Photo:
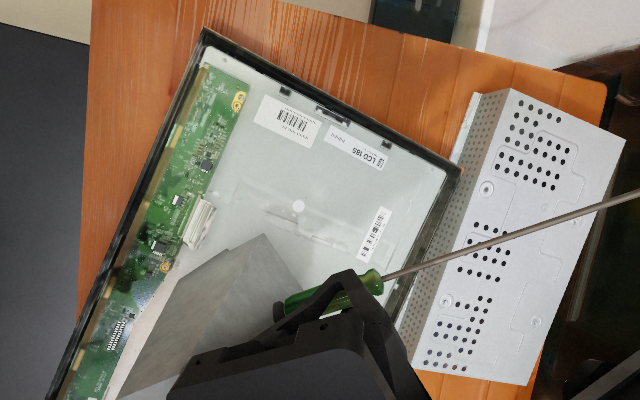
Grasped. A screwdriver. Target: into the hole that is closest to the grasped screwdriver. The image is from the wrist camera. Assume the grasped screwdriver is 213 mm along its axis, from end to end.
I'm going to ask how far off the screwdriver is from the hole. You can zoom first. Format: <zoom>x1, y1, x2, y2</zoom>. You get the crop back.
<zoom>240, 200, 390, 350</zoom>
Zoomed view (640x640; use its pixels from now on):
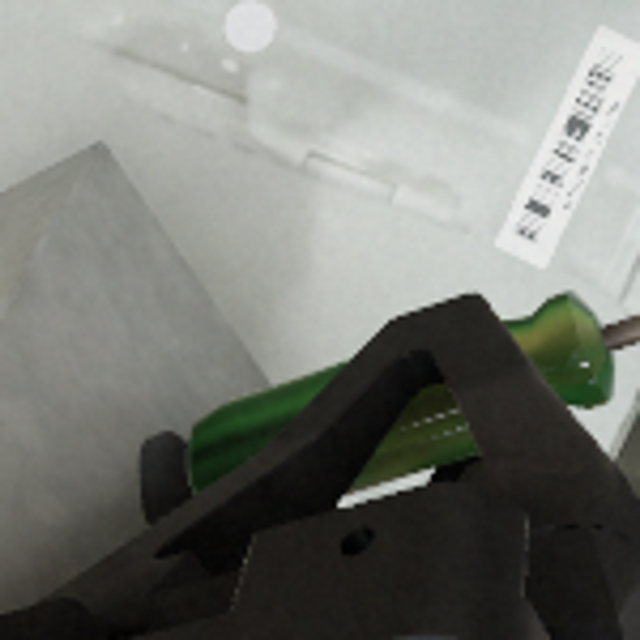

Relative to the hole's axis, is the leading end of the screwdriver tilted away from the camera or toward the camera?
toward
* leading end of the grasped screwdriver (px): (199, 476)
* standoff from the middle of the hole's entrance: 2 mm

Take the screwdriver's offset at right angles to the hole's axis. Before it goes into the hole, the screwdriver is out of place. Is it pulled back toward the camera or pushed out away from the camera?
Pushed out
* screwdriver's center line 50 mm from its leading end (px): (515, 369)
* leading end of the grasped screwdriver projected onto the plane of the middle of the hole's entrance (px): (186, 482)
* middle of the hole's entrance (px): (182, 503)

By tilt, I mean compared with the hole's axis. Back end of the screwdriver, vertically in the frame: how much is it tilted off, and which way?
4°, down

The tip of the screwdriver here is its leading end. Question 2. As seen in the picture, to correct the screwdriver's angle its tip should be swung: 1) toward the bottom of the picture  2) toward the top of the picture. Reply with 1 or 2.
1
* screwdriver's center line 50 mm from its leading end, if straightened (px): (501, 346)
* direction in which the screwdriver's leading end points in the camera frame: [-0.90, 0.38, 0.23]
